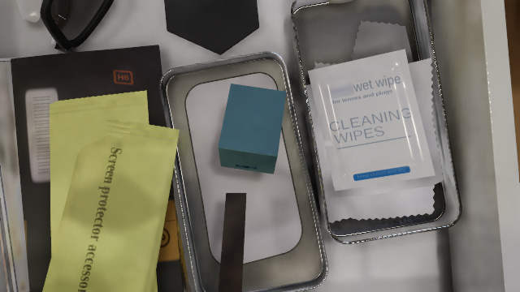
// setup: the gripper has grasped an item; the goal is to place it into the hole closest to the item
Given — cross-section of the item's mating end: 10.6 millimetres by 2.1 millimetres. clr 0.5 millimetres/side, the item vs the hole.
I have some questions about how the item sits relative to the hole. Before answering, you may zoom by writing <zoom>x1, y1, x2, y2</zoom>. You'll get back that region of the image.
<zoom>140, 110, 310, 280</zoom>
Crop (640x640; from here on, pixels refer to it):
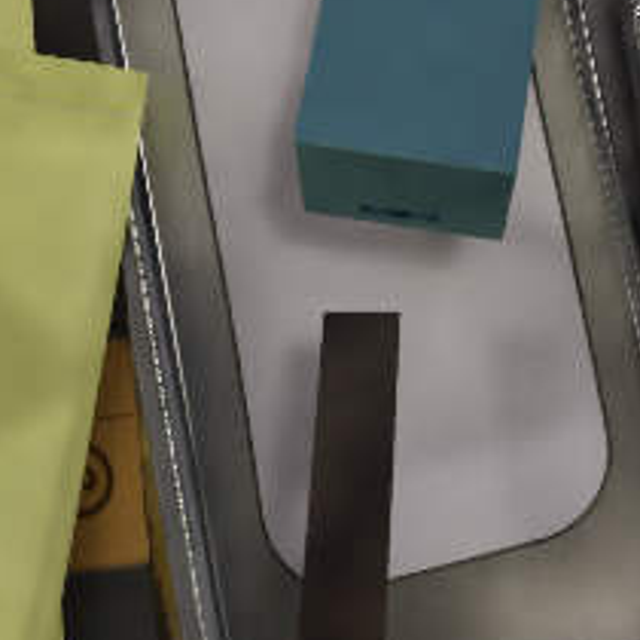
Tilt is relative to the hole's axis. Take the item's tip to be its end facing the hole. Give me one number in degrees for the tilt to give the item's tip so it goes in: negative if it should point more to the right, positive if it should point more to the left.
-6°
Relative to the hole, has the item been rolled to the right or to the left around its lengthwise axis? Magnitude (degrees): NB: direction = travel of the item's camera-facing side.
Right, 3°
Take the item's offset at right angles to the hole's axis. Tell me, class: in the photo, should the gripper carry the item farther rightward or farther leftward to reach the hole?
It should carry it farther rightward.
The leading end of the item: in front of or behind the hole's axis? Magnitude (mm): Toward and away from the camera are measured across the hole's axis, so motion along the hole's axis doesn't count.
In front, 5.7 mm
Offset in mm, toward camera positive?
5.7 mm
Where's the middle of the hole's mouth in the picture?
(400, 214)
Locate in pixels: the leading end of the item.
(362, 312)
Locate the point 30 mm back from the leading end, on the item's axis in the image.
(349, 538)
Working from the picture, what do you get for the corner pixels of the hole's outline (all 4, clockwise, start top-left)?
(360, 204), (440, 216), (439, 223), (361, 211)
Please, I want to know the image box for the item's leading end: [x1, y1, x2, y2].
[323, 307, 400, 316]
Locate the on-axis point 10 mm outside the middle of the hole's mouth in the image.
(389, 279)
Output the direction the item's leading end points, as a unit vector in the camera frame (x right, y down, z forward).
[0.03, -0.91, 0.40]
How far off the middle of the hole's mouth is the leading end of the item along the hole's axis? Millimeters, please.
17.0 mm
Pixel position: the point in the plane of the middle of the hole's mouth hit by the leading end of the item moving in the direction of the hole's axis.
(382, 196)
